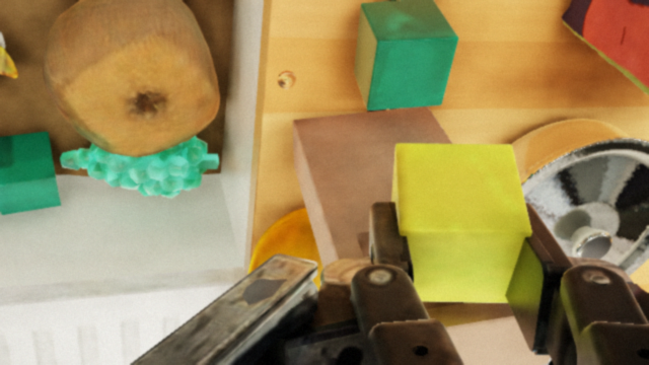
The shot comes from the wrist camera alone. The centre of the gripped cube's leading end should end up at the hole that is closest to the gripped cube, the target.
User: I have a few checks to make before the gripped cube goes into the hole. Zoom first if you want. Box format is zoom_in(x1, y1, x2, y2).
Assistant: zoom_in(260, 0, 590, 330)
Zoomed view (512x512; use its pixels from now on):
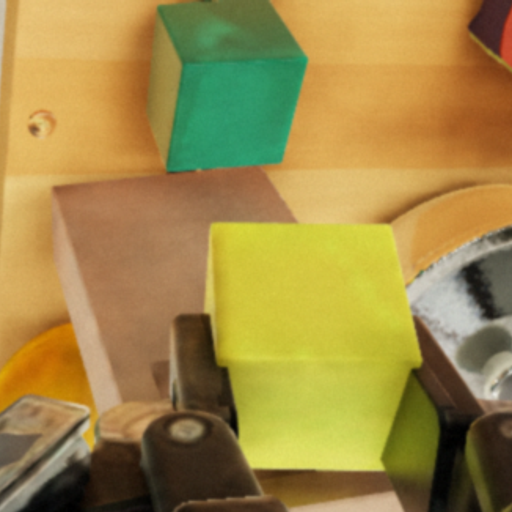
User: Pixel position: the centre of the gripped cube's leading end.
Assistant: (288, 400)
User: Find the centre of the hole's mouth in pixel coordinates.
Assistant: (259, 408)
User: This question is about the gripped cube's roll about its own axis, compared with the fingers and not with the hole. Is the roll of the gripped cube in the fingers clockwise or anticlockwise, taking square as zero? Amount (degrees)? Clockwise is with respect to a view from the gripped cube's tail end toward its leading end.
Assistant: 1 degree clockwise
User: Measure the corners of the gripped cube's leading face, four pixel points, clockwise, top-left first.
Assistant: (202, 335), (362, 338), (386, 473), (206, 469)
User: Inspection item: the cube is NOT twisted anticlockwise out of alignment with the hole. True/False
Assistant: True
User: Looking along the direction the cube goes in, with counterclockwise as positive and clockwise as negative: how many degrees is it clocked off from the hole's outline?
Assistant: -14°
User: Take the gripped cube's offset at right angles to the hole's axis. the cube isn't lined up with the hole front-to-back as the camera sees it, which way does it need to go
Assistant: back, away from the camera
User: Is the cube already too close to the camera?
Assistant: Yes
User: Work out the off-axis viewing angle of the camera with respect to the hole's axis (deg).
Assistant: 47
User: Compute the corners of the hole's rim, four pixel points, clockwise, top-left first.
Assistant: (147, 362), (313, 340), (383, 460), (194, 490)
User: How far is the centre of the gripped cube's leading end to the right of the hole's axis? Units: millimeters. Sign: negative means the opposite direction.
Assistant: 5
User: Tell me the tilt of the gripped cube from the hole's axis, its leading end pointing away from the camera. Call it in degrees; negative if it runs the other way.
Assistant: 11
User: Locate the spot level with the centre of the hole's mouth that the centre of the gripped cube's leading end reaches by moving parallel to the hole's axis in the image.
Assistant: (283, 432)
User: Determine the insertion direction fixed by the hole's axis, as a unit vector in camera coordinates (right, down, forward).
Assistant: [0.00, 0.81, 0.59]
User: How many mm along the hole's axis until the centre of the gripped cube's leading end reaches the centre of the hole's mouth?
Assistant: 8 mm
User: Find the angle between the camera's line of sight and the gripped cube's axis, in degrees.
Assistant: 37
